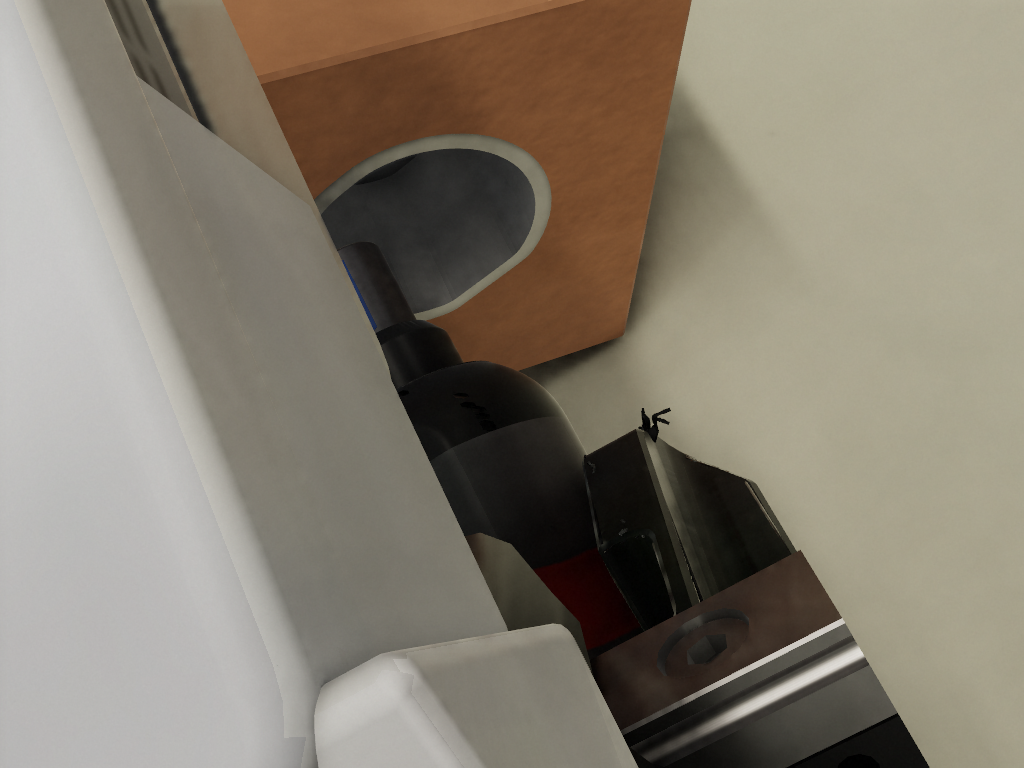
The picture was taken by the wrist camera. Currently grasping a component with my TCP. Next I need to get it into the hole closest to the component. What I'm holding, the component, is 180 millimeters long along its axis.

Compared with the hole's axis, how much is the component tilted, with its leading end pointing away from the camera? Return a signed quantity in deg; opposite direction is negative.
-12
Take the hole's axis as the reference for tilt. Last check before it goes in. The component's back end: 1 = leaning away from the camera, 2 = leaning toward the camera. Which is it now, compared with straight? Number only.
1
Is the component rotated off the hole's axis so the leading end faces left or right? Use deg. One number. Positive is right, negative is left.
-4
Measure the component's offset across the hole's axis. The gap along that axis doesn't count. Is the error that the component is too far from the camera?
No
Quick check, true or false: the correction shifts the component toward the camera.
False
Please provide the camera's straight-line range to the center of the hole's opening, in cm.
16.3 cm
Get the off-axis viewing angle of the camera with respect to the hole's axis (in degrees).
53
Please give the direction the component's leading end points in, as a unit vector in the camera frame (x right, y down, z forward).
[-0.45, -0.85, 0.26]
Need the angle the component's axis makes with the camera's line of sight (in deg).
65
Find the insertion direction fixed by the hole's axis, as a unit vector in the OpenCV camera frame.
[-0.38, -0.80, 0.47]
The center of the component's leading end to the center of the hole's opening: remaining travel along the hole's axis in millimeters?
3 mm
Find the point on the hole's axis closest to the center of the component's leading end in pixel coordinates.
[429, 251]
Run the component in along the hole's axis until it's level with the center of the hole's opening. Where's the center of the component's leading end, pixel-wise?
[340, 248]
